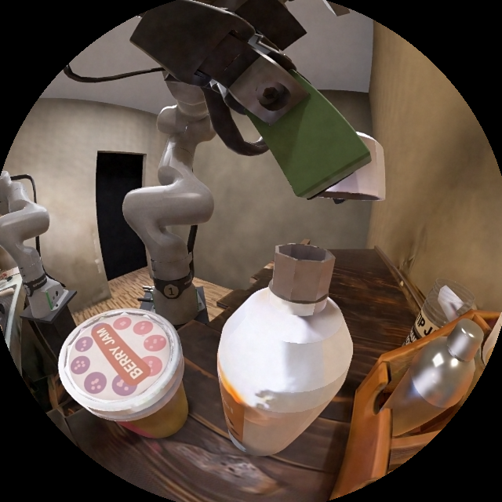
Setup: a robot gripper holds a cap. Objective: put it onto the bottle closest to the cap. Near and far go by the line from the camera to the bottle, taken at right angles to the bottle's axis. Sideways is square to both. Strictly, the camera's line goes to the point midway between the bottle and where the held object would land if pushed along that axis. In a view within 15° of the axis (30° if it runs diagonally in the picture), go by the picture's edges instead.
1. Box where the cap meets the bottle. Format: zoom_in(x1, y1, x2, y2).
zoom_in(220, 140, 440, 360)
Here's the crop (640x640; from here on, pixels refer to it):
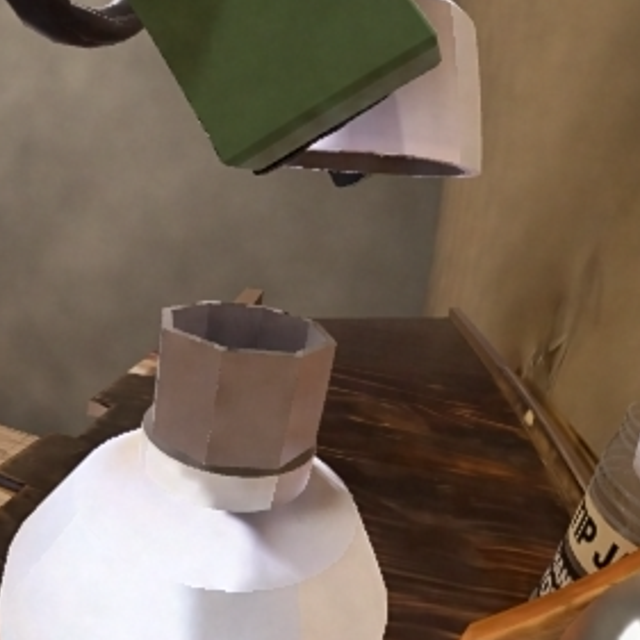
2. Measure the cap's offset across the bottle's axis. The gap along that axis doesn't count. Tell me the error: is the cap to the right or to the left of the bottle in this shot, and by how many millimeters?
To the right, 12.9 millimeters
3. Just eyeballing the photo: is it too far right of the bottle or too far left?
It's too far right.
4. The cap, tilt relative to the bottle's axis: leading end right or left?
right
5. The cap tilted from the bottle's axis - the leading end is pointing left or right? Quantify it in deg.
4 deg right
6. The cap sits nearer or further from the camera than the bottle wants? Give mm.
Nearer, 5.8 mm.
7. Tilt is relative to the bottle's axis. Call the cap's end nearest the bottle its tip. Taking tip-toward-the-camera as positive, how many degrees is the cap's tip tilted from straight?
2 degrees
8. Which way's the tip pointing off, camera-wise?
Toward the camera.
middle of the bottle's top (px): [246, 324]
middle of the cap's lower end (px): [356, 164]
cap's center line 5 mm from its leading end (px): [356, 126]
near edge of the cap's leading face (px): [371, 152]
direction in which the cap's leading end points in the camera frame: [0.00, 0.97, 0.23]
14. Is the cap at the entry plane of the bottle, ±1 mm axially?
no
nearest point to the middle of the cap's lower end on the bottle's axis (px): [264, 155]
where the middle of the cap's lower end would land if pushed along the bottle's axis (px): [331, 350]
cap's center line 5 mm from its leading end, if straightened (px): [359, 127]
